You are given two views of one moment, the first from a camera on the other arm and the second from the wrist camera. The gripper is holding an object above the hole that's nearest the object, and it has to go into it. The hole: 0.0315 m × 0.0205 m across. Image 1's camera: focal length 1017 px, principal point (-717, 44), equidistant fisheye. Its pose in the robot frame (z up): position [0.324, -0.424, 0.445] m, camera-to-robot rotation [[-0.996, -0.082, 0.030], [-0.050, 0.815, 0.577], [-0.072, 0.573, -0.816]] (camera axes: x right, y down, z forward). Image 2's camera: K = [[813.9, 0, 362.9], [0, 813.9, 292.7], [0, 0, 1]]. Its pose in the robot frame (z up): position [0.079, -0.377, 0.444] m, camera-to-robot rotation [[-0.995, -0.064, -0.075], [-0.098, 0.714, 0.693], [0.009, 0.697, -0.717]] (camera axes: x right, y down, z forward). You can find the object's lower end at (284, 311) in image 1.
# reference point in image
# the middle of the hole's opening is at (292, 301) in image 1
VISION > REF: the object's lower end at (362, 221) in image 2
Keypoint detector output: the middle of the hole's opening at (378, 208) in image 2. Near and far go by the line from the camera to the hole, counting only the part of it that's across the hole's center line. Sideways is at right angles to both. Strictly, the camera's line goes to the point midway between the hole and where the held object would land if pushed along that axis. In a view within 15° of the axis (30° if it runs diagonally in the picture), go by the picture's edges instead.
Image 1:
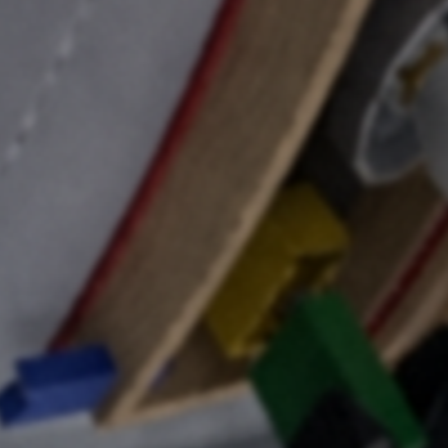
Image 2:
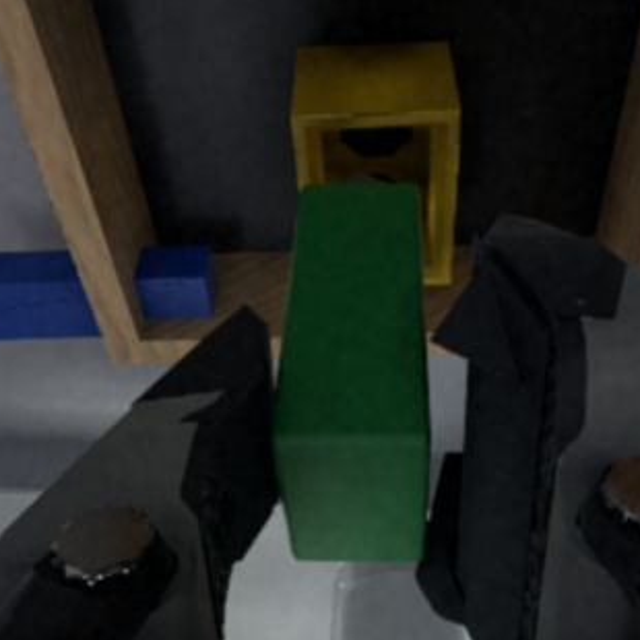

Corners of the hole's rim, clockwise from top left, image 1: (298, 261), (345, 250), (285, 337), (237, 351)
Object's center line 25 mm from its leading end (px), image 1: (326, 384)
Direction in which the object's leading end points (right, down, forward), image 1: [0.10, -0.58, 0.81]
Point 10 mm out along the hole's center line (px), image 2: (379, 246)
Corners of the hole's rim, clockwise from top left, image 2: (306, 129), (445, 124), (439, 276), (321, 279)
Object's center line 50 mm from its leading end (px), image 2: (355, 462)
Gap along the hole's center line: 0.0009 m
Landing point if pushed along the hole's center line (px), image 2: (362, 218)
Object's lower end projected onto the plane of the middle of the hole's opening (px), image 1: (282, 308)
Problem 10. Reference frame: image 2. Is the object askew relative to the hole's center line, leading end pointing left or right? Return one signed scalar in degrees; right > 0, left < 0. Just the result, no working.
+1.6
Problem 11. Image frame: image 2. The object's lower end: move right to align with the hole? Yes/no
Yes
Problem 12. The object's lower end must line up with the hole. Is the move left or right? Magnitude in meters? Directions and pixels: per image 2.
Right, 0.0028 m
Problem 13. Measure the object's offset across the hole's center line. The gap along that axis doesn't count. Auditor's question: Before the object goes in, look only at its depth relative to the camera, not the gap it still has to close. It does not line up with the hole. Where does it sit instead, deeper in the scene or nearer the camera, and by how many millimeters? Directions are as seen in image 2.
Deeper in the scene, 2.1 mm
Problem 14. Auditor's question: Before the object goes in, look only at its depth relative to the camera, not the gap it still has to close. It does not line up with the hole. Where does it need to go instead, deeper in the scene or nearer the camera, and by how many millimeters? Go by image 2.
Nearer the camera, 2.1 mm
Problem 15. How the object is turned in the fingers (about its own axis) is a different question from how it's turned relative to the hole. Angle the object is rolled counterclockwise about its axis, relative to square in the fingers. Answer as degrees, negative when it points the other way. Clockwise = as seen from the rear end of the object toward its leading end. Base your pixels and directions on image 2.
-0.1
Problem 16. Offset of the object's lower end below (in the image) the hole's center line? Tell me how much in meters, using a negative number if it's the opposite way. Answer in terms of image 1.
+0.0033
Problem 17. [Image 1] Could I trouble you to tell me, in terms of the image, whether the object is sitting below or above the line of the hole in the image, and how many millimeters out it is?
Below, 3.3 mm
